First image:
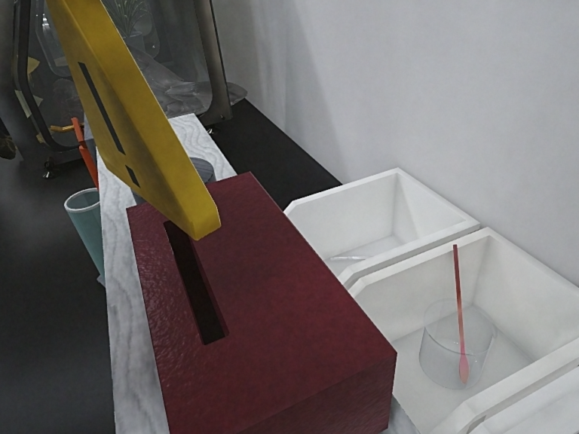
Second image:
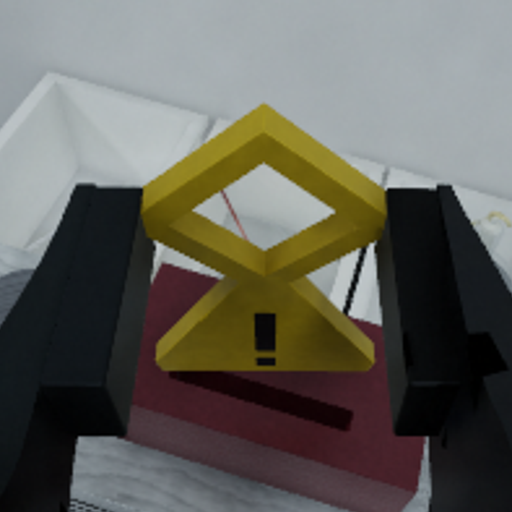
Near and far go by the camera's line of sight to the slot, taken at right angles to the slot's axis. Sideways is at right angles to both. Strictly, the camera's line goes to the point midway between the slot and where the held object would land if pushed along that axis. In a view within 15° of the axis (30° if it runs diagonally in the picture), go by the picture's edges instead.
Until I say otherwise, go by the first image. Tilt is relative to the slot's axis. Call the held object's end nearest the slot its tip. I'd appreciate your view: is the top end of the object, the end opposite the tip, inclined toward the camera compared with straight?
No
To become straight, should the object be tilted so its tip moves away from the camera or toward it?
It should be tilted so its tip moves away from the camera.
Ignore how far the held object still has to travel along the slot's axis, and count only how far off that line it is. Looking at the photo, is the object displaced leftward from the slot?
Yes
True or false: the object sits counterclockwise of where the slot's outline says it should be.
True.
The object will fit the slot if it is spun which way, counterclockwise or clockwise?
clockwise
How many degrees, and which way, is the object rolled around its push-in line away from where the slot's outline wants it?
16° counterclockwise.
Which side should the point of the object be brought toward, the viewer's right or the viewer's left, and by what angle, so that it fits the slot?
The viewer's left, 3°
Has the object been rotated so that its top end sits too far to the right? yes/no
no
